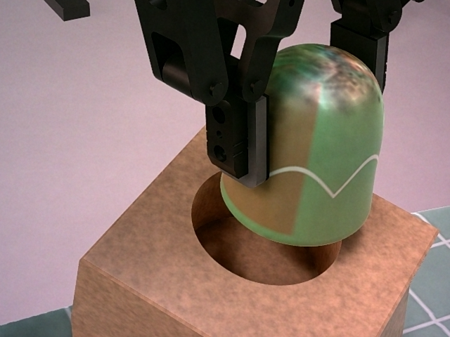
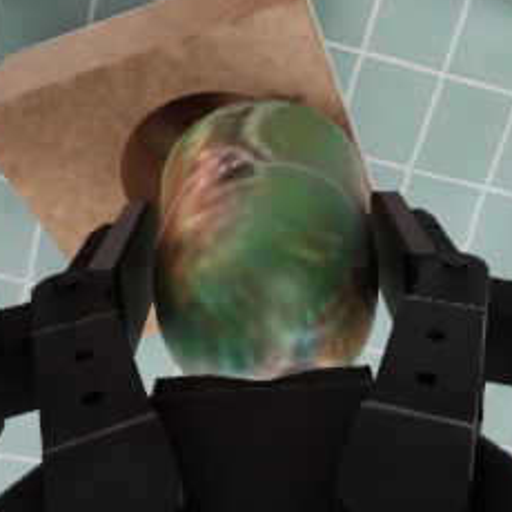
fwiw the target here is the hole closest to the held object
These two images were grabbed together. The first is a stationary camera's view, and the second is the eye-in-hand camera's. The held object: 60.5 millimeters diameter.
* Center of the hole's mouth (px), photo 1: [267, 221]
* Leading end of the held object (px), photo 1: [295, 192]
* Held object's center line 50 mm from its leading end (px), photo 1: [315, 93]
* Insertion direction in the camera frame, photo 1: [-0.19, 0.66, 0.72]
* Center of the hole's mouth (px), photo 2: [219, 176]
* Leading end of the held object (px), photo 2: [263, 191]
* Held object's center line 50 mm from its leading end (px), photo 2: [266, 310]
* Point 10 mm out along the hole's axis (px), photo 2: [218, 197]
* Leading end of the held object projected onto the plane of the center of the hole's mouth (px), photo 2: [263, 172]
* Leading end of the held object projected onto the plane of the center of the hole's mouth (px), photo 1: [290, 206]

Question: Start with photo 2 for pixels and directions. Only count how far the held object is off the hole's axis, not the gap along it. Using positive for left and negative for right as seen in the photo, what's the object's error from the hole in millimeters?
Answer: -13.6 mm

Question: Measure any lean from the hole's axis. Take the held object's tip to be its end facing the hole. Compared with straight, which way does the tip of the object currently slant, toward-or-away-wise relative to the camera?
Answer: Away from the camera

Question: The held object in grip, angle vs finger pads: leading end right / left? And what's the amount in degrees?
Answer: 0°

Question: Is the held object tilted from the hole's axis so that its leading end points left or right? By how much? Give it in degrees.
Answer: Right, 1°

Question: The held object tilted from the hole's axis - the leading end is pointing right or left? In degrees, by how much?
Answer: Right, 1°

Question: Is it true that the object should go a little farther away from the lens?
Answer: Yes

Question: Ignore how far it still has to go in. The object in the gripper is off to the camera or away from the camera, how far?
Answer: To the camera, 1.6 mm.

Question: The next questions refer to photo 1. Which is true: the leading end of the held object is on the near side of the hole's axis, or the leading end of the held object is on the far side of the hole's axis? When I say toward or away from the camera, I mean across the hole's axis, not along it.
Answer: Far side

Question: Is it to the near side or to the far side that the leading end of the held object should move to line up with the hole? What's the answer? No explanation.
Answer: Near side

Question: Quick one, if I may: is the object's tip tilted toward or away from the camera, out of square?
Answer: Toward

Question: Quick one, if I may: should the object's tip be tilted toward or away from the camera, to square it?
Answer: Away
